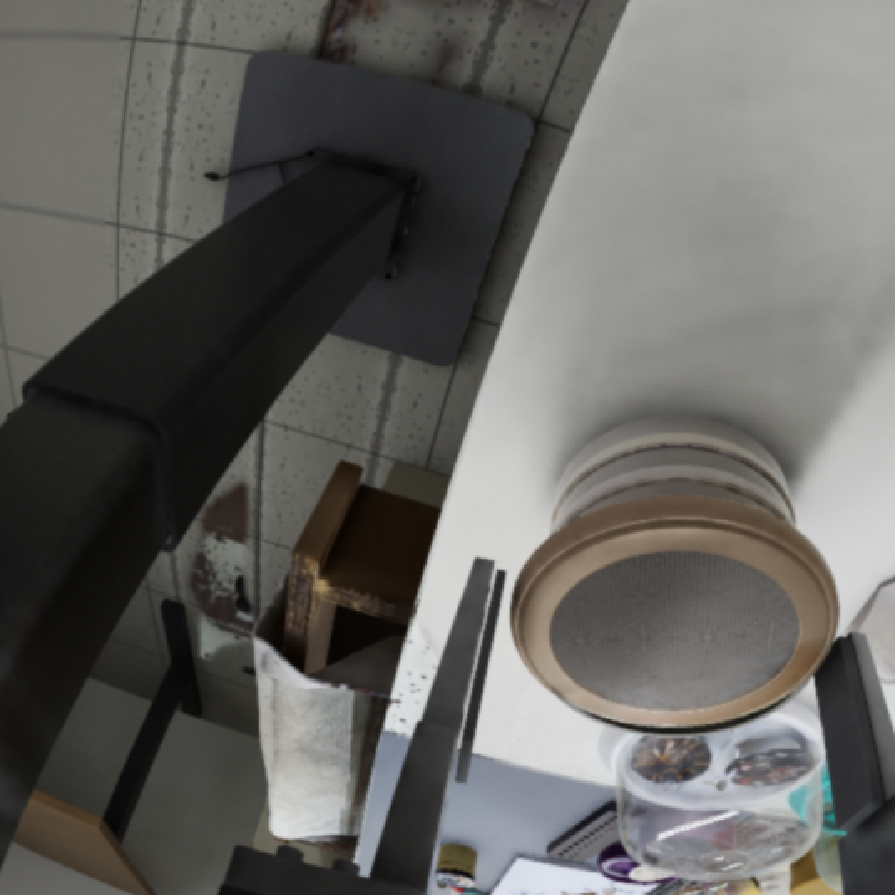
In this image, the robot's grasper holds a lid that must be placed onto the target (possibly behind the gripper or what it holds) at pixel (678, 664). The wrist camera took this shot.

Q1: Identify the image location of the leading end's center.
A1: (674,622)
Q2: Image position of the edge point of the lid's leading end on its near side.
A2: (669,493)
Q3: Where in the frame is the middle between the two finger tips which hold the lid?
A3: (673,624)
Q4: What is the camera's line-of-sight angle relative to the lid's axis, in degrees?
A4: 49
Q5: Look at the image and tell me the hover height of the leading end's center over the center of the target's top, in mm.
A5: 0.9
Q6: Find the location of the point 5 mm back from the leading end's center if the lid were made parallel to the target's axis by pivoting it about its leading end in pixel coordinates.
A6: (675,640)
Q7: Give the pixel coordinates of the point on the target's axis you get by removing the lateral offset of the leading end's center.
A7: (678,667)
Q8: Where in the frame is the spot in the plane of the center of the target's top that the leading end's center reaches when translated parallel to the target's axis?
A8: (674,619)
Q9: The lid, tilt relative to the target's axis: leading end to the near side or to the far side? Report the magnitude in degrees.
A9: 0°
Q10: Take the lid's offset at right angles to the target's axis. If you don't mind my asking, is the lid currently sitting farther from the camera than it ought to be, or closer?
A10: closer
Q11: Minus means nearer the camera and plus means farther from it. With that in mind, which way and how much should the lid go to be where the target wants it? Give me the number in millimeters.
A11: +16.1 mm
